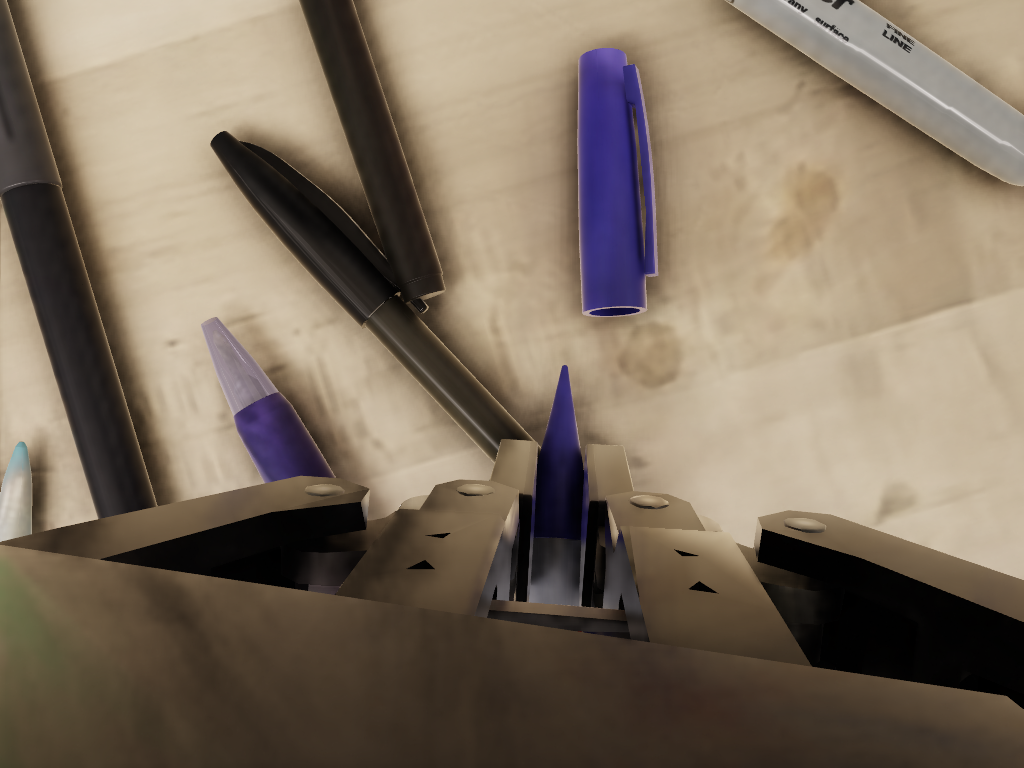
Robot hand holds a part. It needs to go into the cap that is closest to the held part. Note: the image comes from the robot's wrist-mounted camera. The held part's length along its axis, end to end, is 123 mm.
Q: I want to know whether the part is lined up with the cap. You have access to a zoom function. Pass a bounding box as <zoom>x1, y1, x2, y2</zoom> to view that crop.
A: <zoom>460, 260, 710, 510</zoom>
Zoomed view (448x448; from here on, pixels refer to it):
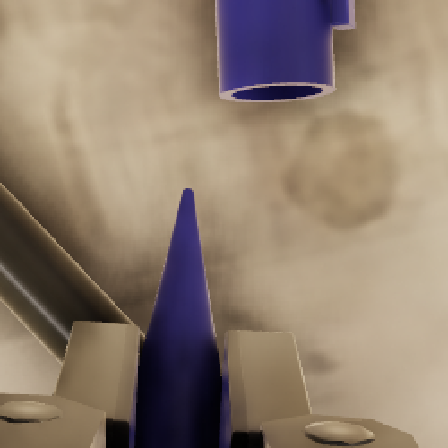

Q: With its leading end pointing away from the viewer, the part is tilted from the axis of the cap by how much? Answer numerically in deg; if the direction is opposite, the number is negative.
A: 11.4

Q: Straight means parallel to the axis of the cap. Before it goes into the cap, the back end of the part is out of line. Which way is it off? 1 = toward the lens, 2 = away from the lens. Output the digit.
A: 1

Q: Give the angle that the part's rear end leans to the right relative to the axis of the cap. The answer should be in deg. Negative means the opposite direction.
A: -4.6

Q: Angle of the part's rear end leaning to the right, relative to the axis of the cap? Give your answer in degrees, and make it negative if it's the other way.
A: -4.6

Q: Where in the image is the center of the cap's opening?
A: (277, 92)

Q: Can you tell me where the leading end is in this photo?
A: (188, 188)

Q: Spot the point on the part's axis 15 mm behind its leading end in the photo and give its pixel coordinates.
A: (181, 332)

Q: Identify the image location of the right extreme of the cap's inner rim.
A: (323, 90)

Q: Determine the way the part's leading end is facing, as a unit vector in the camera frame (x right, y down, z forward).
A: [0.06, -0.96, 0.27]

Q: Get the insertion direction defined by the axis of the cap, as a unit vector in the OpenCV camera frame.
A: [-0.04, -1.00, 0.08]

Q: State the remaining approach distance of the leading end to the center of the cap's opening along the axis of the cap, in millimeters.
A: 9.3 mm

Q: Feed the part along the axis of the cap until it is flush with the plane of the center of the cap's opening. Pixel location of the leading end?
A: (184, 98)
